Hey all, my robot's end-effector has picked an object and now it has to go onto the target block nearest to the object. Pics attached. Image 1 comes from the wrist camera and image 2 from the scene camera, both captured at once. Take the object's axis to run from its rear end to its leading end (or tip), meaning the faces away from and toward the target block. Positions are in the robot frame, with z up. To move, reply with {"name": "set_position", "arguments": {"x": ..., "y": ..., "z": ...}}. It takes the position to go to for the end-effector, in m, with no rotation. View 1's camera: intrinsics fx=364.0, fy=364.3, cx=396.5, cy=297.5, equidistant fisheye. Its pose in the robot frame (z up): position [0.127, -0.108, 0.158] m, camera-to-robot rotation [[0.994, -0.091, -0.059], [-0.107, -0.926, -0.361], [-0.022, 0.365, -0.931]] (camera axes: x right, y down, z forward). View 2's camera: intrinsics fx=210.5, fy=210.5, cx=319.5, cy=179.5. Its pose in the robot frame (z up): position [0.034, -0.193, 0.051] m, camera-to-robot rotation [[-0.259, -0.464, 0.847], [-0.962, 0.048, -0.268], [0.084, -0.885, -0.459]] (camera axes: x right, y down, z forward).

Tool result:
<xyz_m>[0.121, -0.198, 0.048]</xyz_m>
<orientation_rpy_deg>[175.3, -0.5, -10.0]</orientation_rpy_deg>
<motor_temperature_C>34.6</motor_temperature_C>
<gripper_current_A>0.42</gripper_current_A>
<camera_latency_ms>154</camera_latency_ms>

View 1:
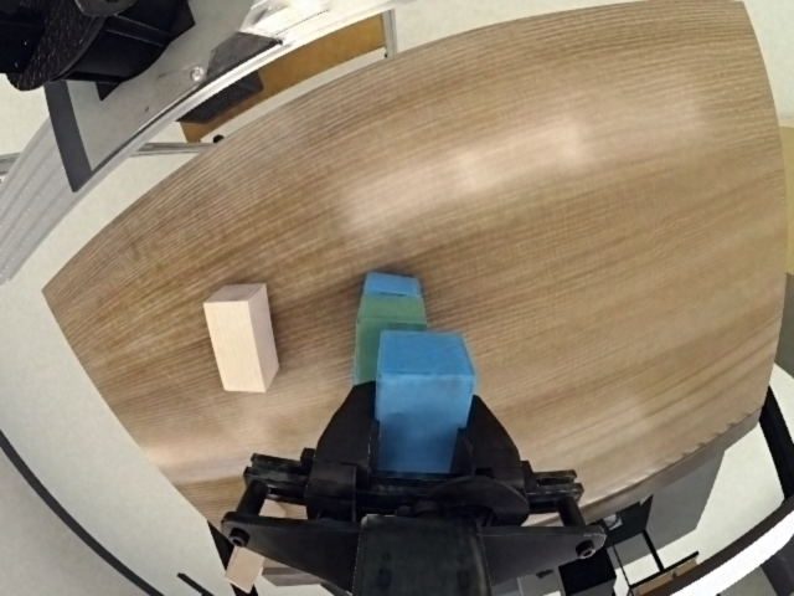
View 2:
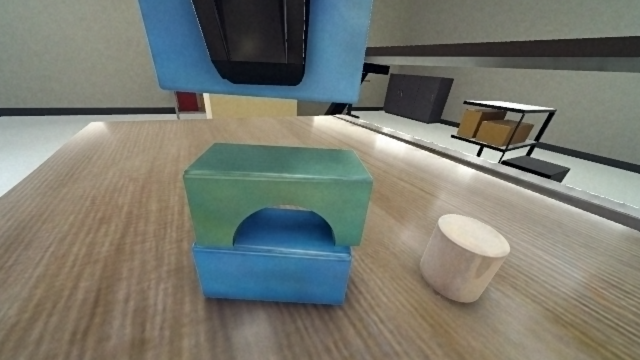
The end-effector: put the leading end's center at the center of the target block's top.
{"name": "set_position", "arguments": {"x": 0.109, "y": -0.203, "z": 0.027}}
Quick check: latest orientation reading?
[175.3, -0.5, -10.0]
